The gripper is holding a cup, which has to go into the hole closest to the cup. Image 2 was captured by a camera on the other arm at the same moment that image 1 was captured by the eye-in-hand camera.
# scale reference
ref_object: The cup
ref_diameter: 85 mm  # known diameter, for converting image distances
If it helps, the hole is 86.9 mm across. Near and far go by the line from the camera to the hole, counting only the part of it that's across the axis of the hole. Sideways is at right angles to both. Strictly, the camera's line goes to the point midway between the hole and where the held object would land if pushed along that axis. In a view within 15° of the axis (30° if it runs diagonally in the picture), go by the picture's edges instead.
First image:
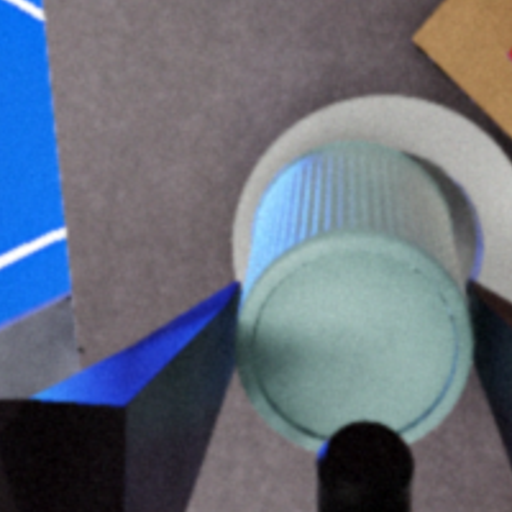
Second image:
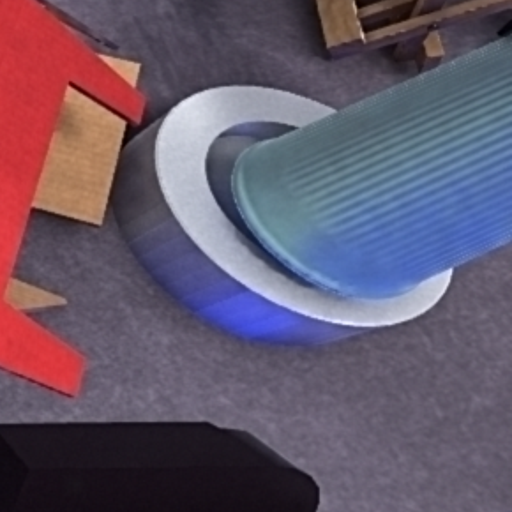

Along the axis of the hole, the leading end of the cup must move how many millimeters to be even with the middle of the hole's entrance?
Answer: 5.2 mm
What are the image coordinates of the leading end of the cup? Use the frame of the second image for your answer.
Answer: [323, 216]
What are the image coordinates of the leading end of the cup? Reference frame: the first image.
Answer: [353, 240]
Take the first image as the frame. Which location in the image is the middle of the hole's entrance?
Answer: [385, 249]
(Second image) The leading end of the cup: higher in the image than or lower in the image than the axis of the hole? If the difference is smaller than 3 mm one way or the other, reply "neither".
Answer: lower
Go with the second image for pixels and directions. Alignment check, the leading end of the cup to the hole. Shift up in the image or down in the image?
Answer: up
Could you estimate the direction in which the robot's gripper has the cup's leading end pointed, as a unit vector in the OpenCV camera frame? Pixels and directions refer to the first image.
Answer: [-0.04, -0.18, 0.98]
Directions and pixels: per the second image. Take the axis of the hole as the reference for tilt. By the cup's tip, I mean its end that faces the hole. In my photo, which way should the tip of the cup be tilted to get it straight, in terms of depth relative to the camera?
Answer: Away from the camera
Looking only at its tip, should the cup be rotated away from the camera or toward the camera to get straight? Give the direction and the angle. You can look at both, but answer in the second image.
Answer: Away from the camera, 4°
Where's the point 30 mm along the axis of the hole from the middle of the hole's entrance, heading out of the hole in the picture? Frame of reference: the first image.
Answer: [390, 264]
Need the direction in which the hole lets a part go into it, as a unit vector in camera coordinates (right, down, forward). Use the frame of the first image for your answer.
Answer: [-0.04, -0.11, 0.99]
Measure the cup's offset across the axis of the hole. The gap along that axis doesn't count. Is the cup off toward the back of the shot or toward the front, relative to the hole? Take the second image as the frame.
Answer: Toward the front
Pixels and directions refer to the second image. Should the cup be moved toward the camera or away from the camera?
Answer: away from the camera
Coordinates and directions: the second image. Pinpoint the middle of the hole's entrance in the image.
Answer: [300, 194]
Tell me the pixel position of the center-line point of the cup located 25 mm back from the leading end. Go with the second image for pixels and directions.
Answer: [385, 188]
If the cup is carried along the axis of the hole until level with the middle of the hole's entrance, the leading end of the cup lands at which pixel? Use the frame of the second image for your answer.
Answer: [311, 221]
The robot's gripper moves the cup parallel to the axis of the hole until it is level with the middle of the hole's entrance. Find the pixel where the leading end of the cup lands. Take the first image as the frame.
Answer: [353, 238]
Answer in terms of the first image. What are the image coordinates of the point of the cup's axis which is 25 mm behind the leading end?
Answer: [353, 256]
